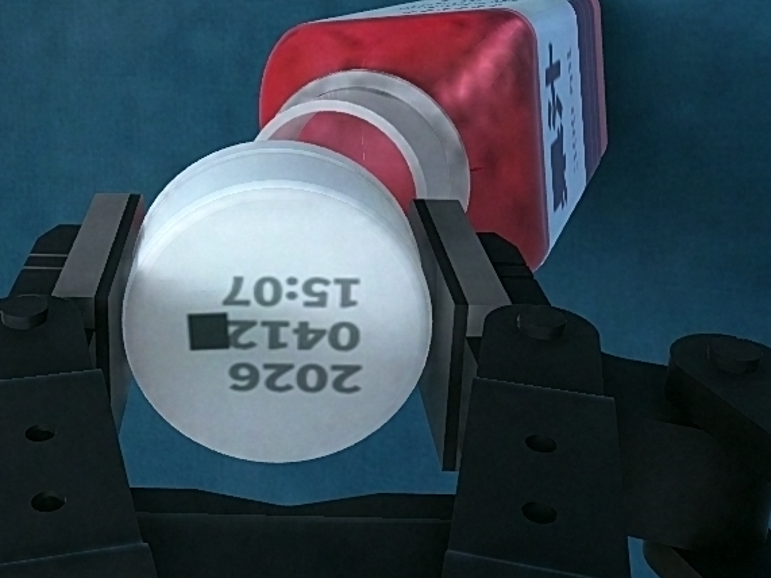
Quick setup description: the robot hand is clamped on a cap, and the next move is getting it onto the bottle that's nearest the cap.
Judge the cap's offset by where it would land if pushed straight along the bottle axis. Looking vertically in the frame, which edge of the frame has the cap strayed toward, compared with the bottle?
The bottom edge
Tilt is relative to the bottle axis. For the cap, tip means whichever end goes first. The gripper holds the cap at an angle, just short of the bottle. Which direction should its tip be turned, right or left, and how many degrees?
Right, 23 degrees
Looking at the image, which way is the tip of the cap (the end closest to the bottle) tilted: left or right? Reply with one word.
left
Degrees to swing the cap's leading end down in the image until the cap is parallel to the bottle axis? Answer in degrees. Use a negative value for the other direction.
7
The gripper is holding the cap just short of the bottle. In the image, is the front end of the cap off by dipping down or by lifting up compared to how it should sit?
up
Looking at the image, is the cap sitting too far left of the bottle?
No
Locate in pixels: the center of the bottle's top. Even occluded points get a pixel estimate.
(331, 197)
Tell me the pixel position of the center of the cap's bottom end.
(275, 275)
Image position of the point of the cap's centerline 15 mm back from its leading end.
(276, 325)
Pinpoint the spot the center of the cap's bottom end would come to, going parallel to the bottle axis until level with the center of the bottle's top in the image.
(353, 217)
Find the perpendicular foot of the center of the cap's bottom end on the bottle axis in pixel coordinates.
(248, 250)
